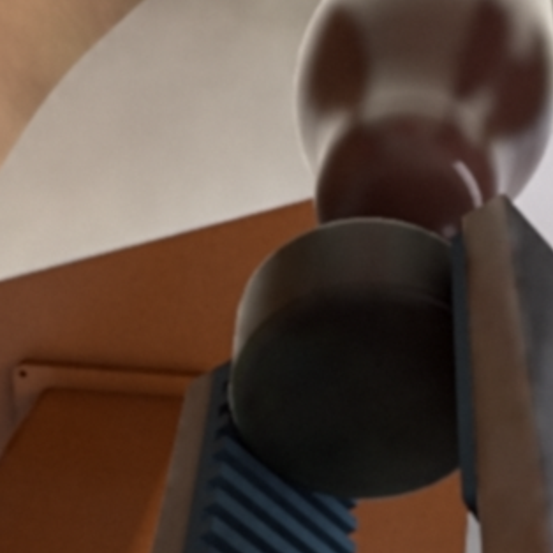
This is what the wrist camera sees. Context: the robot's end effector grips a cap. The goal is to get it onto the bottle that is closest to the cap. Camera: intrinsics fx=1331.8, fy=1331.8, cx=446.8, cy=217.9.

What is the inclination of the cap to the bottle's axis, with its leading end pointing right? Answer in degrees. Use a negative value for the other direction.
-8
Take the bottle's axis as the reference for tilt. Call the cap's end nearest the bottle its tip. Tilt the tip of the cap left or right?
Right
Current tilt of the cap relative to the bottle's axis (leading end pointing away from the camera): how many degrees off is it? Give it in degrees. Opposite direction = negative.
-8
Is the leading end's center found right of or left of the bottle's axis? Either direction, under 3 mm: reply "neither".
neither
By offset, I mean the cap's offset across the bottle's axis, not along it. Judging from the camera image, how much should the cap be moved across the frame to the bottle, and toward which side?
1.9 mm toward the right
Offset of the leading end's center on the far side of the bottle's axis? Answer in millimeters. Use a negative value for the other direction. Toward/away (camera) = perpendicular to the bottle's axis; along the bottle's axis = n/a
4.1
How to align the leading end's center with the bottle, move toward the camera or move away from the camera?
Toward
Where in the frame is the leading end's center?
[366, 324]
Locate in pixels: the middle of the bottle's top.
[402, 221]
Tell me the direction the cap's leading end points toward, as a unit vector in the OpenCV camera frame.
[-0.07, -0.52, 0.85]
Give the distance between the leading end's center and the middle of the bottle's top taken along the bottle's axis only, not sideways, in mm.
25.0 mm
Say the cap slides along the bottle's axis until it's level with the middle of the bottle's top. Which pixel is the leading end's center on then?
[383, 245]
